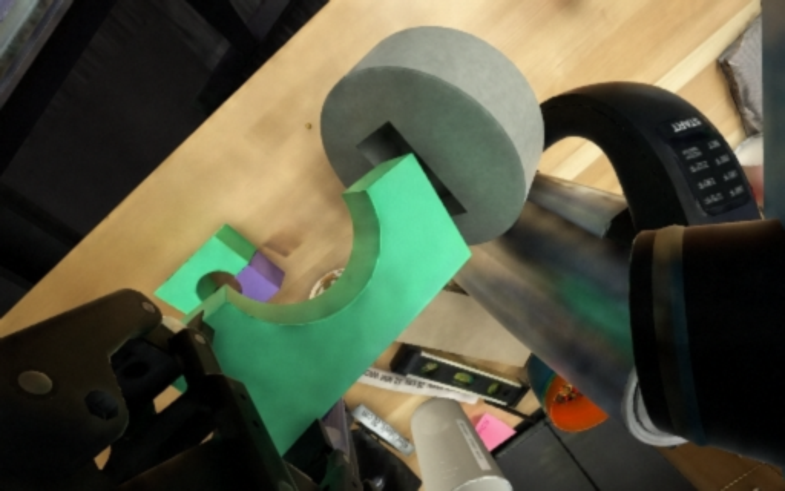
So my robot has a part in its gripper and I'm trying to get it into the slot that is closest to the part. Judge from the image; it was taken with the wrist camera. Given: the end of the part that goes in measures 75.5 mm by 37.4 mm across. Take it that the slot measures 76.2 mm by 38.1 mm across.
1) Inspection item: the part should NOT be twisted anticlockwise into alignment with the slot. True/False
False
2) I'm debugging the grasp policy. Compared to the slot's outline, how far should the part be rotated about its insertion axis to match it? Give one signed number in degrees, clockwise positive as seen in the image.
-3°
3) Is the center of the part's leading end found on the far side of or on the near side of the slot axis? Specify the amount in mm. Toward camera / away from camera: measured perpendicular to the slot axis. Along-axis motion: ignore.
Far side, 2.7 mm
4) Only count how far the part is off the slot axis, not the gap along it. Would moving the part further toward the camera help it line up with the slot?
Yes
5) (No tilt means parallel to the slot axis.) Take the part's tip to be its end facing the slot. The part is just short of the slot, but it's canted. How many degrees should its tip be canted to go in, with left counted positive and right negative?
+15°
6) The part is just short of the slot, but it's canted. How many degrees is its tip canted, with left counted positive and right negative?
-15°
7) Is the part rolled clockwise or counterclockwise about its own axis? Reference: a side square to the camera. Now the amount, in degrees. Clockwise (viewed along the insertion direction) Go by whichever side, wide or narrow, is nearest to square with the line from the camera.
Clockwise, 22°
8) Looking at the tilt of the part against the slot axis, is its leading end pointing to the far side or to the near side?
Near side
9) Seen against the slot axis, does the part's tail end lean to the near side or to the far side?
Far side
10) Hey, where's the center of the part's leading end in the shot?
(426, 208)
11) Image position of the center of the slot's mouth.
(411, 179)
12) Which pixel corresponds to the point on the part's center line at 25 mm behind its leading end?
(400, 232)
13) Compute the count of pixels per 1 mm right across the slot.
1.5
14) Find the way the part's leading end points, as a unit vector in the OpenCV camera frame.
[0.69, -0.64, 0.34]
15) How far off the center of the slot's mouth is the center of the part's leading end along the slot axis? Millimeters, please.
11.4 mm
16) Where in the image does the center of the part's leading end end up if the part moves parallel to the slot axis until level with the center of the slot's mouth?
(433, 195)
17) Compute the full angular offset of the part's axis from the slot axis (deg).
16°
